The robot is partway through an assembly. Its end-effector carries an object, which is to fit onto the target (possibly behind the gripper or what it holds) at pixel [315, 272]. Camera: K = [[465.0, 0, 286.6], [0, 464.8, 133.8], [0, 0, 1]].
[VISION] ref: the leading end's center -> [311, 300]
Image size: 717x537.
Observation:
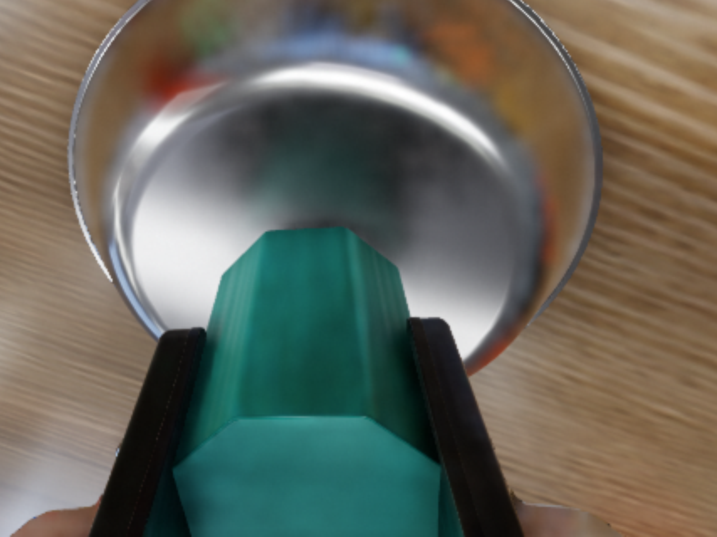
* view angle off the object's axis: 42 degrees
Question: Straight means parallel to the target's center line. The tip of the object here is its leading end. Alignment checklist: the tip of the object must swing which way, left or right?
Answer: right
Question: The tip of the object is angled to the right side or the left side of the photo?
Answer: It is angled to the left side.
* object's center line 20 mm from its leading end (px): [310, 380]
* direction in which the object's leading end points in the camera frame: [0.05, -0.38, 0.92]
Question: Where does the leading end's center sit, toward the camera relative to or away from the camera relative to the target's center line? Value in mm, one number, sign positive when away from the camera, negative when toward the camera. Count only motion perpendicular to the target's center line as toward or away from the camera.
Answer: +5
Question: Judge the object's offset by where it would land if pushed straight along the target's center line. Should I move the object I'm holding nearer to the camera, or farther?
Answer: I should move it nearer.
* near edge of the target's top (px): [330, 69]
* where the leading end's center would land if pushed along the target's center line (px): [311, 290]
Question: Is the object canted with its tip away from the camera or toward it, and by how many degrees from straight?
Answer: Tip away from the camera, 2°
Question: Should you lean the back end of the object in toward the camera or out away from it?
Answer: away
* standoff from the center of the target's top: 3 mm
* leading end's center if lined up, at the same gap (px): [314, 282]
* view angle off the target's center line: 40 degrees
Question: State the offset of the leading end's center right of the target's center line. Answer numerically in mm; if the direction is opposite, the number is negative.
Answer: -1
